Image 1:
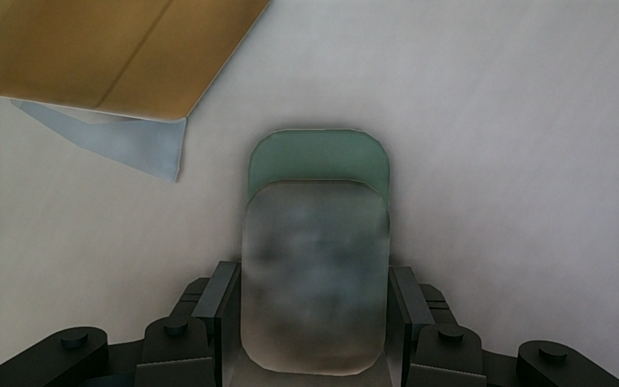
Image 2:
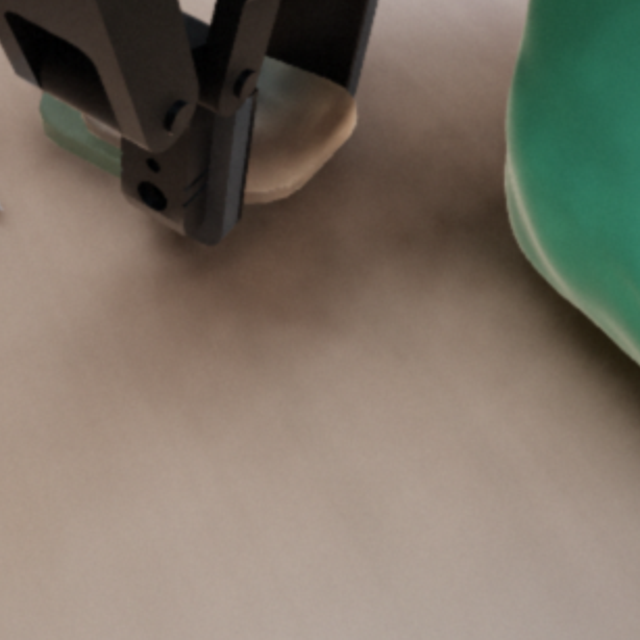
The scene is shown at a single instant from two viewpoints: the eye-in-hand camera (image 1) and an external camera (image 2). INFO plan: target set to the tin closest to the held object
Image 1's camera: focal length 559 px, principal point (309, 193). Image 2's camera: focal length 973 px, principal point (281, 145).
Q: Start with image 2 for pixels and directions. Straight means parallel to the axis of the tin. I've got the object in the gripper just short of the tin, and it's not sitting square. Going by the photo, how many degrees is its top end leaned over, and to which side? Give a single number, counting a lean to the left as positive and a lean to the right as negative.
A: 3°
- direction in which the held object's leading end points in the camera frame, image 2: [-0.01, 0.76, 0.65]
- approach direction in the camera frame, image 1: [0.01, -0.17, 0.99]
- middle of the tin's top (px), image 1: (316, 226)
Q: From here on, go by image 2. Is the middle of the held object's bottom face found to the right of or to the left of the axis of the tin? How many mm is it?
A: 10.1 mm right
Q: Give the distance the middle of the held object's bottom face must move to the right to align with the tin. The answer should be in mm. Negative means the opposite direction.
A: -10.1
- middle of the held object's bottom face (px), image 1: (314, 275)
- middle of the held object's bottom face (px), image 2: (217, 116)
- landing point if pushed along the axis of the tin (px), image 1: (314, 271)
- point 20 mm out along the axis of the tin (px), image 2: (168, 31)
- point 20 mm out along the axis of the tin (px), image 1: (317, 245)
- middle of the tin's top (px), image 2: (170, 107)
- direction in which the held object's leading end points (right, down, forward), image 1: [0.02, -0.11, 0.99]
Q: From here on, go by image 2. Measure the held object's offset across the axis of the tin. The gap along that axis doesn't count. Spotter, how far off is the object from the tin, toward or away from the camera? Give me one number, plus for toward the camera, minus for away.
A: +7.8 mm
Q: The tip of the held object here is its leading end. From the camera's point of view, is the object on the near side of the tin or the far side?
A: The near side.
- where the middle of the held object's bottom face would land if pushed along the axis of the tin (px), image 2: (217, 131)
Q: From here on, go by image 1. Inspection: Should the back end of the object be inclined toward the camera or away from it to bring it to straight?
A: The back end should be inclined 3° away from the camera.
